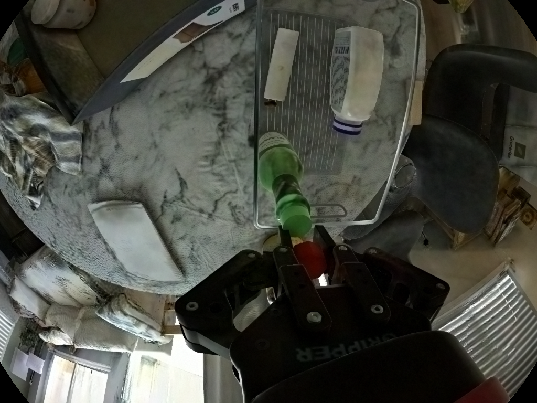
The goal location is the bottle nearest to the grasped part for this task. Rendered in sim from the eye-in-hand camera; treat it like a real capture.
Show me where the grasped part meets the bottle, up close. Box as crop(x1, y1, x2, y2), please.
crop(250, 210, 350, 310)
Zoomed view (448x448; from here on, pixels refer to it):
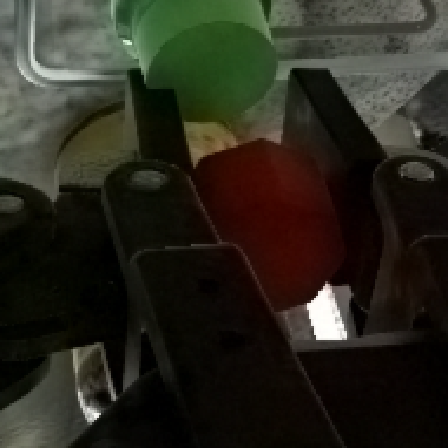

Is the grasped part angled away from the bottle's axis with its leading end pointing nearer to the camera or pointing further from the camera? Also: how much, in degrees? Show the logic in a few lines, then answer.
Leading end at (252, 205)
10 mm back along its center line: (263, 247)
If it were straight, that would be at (266, 255)
The difference has a component of 8.1 px nearer to the camera
At about 4.03 px/mm, that's 8.1 / 4.03 = 2.0 mm
Its rear end leans asin(2.0 / 10) = 12° that way, so its leading end points further from the camera
Final answer: 12 deg further

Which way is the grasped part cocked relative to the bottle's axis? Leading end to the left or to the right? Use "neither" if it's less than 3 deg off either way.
neither

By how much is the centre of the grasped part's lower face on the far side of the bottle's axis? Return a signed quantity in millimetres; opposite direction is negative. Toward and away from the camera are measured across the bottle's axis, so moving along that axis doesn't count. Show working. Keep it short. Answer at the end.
Leading end at (252, 205), bottle at (212, 75)
Gap along the axis ≈ 21.0 mm
Pushed straight on, it lands at (224, 113)
Its miss has a component of 40.1 px further from the camera
Scale that way ≈ 4.35 px/mm
Offset = 40.1 / 4.35 = 9.2 mm
Final answer: 9.2
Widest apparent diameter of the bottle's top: 135 px
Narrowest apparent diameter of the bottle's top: 99 px
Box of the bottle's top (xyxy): [146, 21, 278, 124]
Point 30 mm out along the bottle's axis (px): (254, 213)
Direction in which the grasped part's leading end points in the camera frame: [-0.02, -0.39, 0.92]
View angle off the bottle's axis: 43 deg
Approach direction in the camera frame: [-0.09, -0.56, 0.83]
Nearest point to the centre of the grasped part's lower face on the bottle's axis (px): (240, 167)
